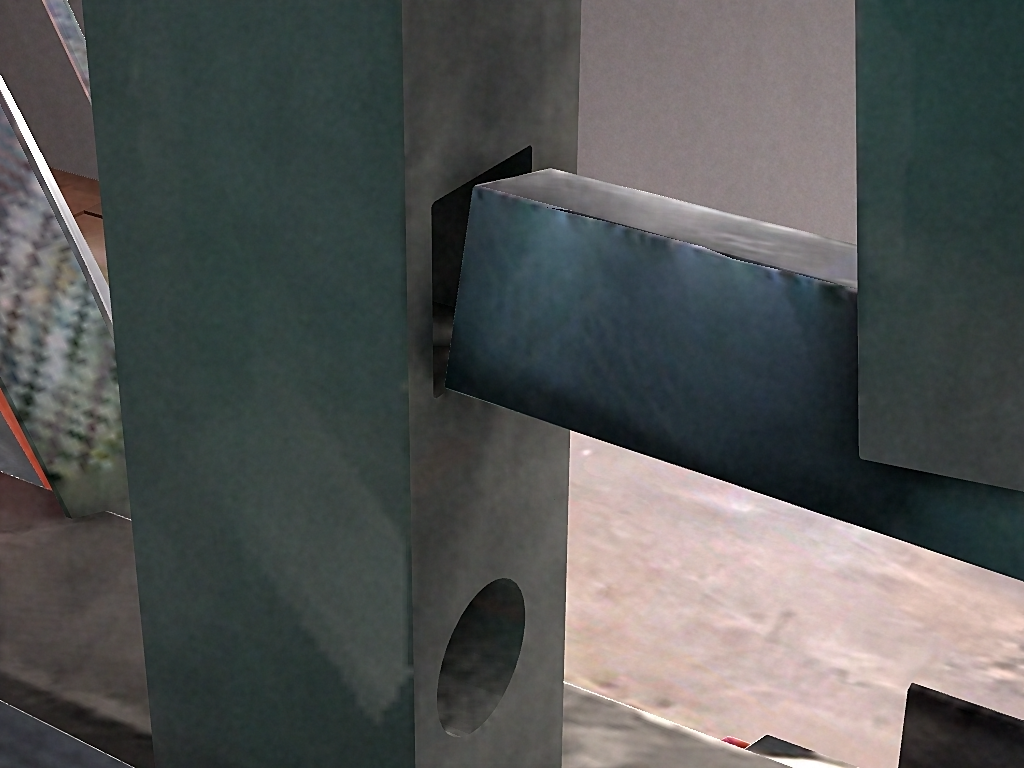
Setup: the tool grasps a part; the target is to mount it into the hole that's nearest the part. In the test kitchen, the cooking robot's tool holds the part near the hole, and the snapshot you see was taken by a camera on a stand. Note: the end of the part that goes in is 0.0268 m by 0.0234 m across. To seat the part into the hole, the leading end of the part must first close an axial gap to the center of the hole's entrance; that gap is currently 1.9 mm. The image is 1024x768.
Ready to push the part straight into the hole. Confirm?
Not yet. Turn the part 13 deg anticlockwise, as seen from its rear end. Then guide it straight in.
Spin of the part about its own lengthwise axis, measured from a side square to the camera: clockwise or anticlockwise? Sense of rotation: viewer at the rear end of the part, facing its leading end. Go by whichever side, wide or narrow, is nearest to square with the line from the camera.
anticlockwise
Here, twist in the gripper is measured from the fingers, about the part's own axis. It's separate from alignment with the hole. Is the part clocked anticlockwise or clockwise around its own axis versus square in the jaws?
clockwise
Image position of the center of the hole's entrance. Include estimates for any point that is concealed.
[483, 270]
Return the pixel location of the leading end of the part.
[495, 275]
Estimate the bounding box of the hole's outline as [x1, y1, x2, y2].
[431, 143, 532, 400]
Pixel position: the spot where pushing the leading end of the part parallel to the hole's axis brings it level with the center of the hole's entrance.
[482, 271]
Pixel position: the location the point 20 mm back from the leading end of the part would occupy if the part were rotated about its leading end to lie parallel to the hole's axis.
[630, 311]
